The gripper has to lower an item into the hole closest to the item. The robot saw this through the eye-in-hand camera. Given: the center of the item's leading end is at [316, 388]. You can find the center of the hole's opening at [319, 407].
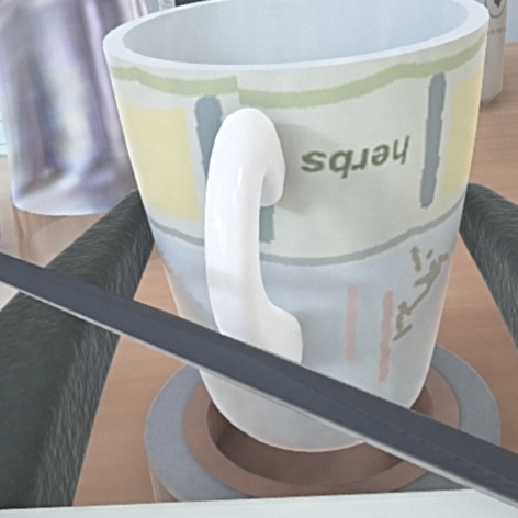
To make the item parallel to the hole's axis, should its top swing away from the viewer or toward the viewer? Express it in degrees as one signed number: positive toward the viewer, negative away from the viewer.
-3
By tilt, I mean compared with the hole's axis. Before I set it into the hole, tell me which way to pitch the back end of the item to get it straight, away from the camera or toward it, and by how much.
Away from the camera by 3°
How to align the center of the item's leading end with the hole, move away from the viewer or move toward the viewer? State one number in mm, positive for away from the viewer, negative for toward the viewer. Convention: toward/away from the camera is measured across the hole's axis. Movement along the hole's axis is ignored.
0
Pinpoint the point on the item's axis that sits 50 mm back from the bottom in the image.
[304, 204]
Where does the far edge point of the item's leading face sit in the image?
[313, 335]
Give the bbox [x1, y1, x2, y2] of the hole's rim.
[206, 347, 433, 485]
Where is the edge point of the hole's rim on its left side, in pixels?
[207, 412]
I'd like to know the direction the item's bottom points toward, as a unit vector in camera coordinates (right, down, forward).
[0.08, 0.86, 0.51]
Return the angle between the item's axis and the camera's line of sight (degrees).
52 degrees
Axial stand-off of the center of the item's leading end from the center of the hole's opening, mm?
6 mm
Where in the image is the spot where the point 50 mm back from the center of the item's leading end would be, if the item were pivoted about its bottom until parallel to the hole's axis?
[305, 200]
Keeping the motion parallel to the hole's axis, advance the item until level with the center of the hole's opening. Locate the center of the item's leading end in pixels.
[317, 407]
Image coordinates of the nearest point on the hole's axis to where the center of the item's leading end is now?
[317, 388]
